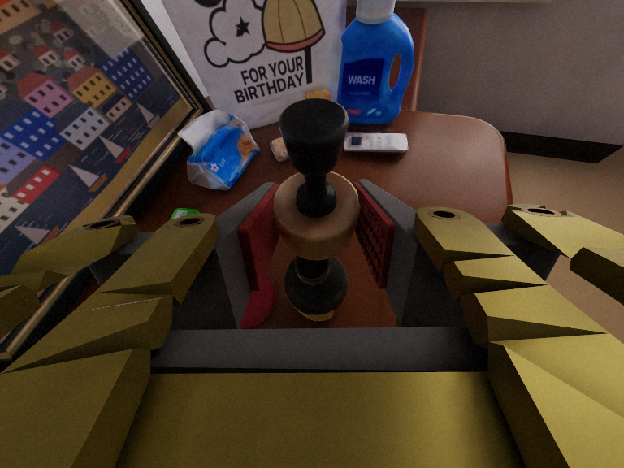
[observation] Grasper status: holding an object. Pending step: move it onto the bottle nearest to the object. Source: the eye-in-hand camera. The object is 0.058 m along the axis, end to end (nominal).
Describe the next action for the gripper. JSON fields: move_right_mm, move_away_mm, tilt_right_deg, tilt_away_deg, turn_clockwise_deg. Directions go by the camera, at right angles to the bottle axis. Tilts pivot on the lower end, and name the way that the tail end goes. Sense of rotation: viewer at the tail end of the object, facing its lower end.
{"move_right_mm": -7.0, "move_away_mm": 9.0, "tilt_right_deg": -2, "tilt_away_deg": -2, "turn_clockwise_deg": 0}
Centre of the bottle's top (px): (311, 262)
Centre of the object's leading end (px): (316, 227)
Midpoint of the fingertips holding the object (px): (316, 204)
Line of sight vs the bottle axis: 19°
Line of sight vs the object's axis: 31°

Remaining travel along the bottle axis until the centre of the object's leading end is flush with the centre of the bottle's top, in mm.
Can't tell exactly from this far: roughly 70 to 89 mm. A closer look would settle it.
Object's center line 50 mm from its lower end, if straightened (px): (308, 147)
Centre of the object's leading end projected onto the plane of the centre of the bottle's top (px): (321, 271)
